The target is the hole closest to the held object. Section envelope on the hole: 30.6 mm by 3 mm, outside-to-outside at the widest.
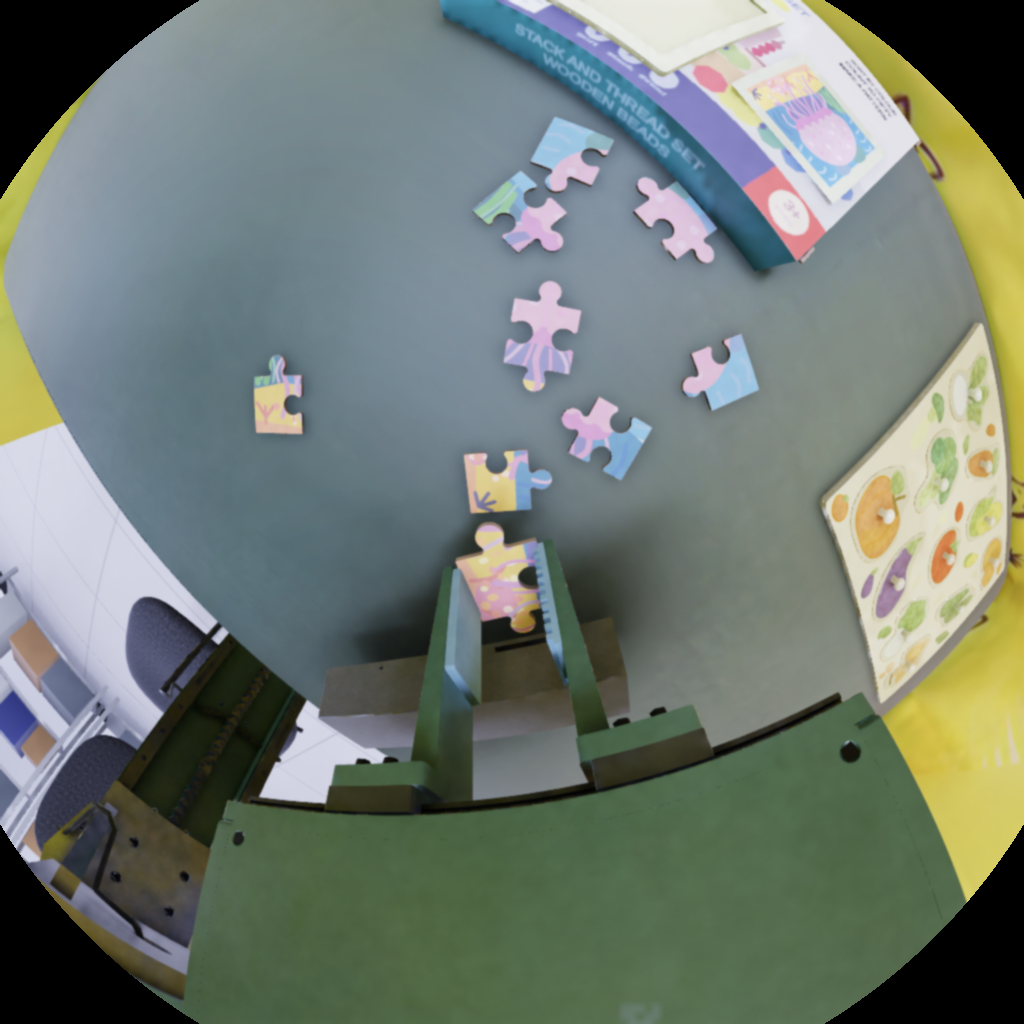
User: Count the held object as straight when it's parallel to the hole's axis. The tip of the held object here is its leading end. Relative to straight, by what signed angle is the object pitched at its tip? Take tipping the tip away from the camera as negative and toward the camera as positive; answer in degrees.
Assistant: +13°
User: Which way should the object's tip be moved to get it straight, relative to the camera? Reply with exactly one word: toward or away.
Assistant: away
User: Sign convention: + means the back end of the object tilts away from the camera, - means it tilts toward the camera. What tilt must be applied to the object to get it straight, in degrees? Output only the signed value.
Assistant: -13
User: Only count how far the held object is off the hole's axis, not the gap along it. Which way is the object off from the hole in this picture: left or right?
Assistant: right
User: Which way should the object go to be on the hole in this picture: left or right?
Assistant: left
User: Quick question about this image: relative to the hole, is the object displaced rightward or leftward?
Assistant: It's displaced rightward.
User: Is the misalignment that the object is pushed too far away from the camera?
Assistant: No
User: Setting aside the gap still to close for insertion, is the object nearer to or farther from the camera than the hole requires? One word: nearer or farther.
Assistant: nearer
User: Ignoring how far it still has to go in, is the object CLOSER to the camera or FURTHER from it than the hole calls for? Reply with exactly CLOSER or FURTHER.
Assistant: CLOSER
